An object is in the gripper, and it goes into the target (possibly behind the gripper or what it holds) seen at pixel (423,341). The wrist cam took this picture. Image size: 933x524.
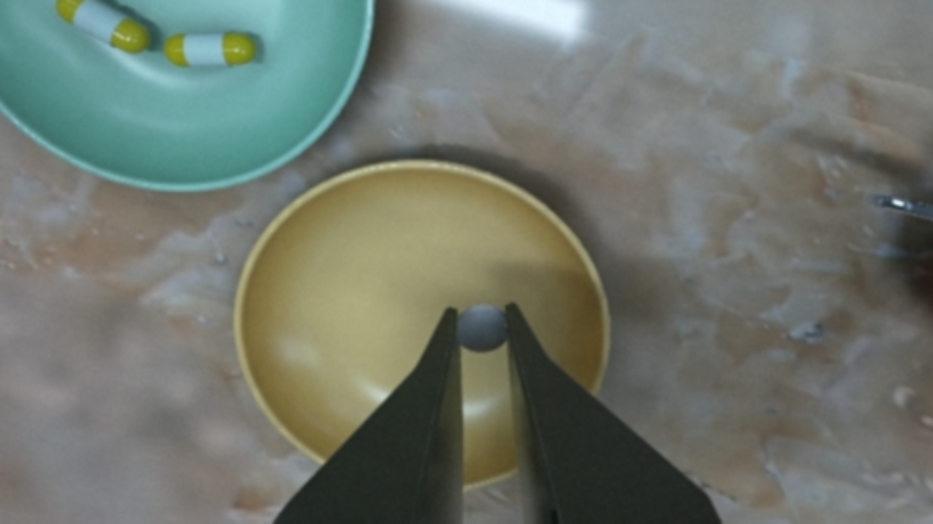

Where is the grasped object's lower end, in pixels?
(482, 322)
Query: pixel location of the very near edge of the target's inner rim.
(454, 172)
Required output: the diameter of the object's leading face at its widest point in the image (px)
54
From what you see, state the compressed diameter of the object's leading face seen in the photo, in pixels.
42
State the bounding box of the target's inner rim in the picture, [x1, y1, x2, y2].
[242, 170, 602, 489]
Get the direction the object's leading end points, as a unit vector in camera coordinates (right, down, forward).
[-0.09, -0.47, 0.88]
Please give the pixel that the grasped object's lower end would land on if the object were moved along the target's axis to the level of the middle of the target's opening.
(485, 297)
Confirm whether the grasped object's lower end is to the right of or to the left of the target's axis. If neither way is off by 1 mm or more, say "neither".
Right
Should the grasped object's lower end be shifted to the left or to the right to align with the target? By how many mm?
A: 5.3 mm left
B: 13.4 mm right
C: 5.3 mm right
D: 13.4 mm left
D
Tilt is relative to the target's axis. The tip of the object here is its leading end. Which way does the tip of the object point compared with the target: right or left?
Left
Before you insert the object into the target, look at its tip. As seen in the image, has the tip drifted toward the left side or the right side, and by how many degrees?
The left side, 6 degrees
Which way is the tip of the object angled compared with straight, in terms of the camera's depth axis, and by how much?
Toward the camera, 10°
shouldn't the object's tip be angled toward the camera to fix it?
no
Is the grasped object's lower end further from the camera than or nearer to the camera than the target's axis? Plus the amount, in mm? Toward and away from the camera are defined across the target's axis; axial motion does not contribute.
15.9 mm nearer
